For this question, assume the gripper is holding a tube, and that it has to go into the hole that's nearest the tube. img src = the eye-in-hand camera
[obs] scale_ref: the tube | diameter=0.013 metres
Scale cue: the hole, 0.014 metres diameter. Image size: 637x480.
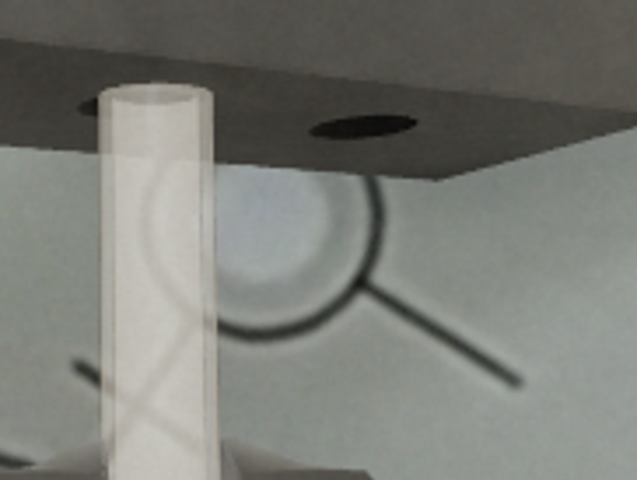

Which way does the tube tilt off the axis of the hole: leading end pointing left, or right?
right
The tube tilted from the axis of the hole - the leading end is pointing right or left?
right
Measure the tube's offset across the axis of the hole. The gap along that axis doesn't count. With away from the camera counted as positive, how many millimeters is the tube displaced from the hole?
-6.5 mm
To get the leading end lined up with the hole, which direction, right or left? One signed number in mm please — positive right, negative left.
-2.3
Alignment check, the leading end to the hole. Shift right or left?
left
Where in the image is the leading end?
[155, 95]
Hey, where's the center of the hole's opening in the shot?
[136, 105]
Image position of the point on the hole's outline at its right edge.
[195, 100]
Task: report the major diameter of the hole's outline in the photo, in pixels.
118 px
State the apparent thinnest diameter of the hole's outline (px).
26 px
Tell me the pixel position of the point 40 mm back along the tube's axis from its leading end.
[160, 461]
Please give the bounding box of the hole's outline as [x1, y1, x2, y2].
[77, 91, 194, 118]
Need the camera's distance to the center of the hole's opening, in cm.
24.4 cm
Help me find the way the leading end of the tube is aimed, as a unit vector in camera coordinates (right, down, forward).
[-0.01, -0.95, 0.32]
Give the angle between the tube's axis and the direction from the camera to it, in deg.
78.1°
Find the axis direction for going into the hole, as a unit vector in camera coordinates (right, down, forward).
[-0.07, -0.94, 0.33]
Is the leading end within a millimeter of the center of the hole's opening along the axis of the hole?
yes
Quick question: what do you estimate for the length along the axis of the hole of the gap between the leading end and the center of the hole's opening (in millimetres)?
0.5 mm
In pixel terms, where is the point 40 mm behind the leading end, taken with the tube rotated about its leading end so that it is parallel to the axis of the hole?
[181, 460]
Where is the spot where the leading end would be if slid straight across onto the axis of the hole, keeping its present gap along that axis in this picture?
[136, 109]
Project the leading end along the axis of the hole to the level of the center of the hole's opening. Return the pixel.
[155, 91]
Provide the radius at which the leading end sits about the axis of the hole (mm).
6.9 mm
